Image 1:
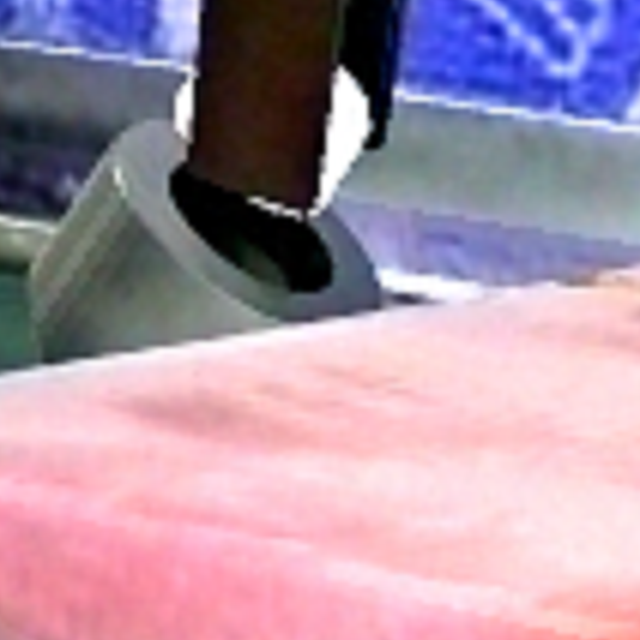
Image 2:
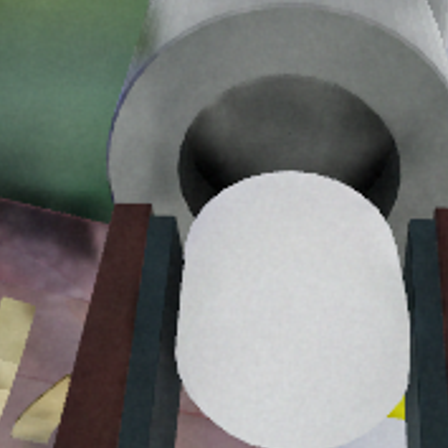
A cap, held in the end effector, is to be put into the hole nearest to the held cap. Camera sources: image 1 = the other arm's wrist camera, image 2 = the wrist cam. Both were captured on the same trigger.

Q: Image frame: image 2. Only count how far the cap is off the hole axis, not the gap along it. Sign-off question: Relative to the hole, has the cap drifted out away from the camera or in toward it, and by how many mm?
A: Out away from the camera, 7 mm
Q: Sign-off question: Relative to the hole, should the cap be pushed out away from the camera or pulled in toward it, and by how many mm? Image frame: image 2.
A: In toward the camera, 7 mm
